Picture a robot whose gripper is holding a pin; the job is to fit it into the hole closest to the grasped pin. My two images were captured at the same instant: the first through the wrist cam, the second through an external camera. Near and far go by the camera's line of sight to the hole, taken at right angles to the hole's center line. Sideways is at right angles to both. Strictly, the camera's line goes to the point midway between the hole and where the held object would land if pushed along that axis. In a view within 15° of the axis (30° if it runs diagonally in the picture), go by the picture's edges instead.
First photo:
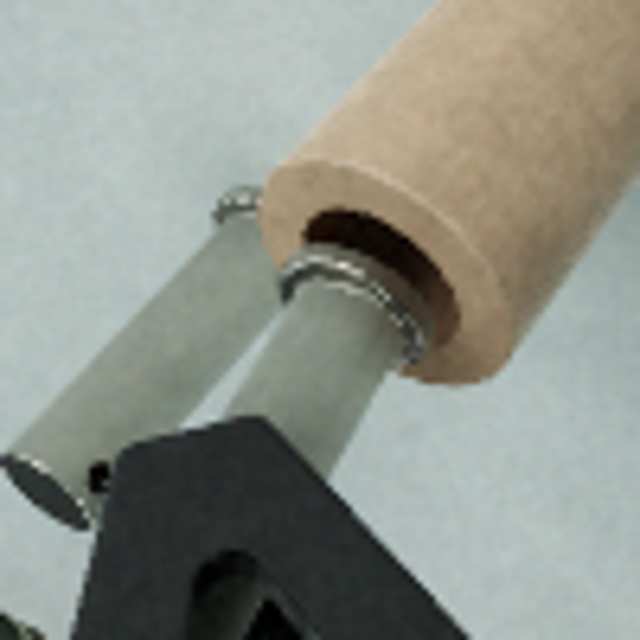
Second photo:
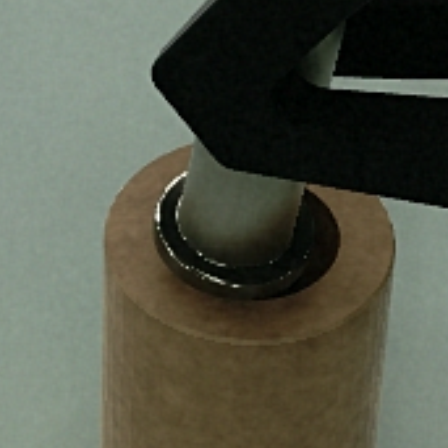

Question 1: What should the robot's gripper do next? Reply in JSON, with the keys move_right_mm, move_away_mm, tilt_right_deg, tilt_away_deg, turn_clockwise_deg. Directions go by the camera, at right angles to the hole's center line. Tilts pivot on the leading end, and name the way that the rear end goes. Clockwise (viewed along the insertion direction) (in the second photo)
{"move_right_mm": 2.1, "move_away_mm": 2.2, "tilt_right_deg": -7, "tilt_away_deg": 5, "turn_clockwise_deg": 0}
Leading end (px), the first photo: (361, 298)
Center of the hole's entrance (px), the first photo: (380, 280)
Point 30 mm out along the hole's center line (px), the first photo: (209, 486)
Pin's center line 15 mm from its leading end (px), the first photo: (298, 407)
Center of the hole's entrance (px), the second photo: (250, 235)
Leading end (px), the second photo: (231, 239)
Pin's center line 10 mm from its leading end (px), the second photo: (245, 181)
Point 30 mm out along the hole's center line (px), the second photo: (262, 34)
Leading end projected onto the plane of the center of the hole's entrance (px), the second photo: (231, 248)
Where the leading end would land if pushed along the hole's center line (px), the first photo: (369, 290)
